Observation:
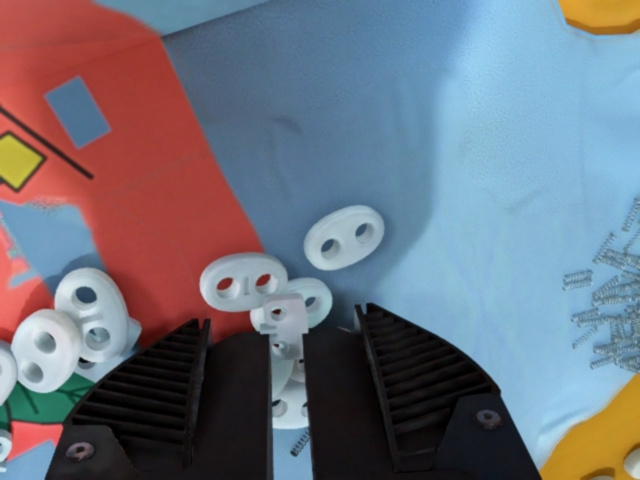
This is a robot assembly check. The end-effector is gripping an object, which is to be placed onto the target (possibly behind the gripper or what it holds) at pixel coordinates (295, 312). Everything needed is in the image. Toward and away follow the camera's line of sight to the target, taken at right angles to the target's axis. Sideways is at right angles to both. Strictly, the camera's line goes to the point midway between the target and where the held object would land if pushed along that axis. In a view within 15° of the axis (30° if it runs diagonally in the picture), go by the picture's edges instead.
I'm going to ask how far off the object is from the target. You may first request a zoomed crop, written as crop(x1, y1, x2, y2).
crop(190, 180, 400, 390)
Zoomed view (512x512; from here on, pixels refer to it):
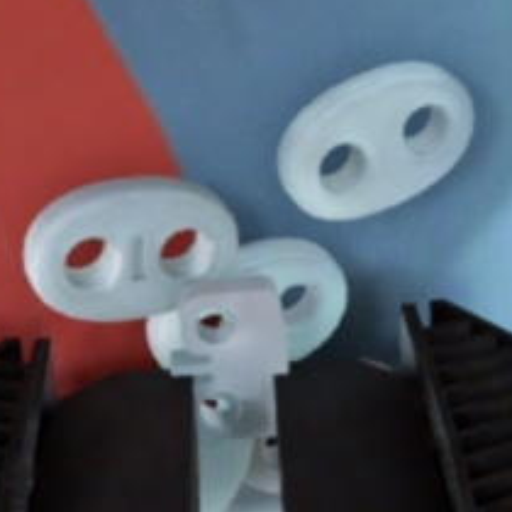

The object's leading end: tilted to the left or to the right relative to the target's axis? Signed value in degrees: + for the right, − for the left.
16.4

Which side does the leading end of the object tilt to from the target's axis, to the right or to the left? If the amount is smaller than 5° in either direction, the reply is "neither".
right
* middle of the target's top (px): [256, 322]
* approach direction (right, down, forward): [-0.38, -0.36, 0.85]
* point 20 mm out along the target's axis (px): [326, 413]
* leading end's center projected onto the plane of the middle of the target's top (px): [214, 331]
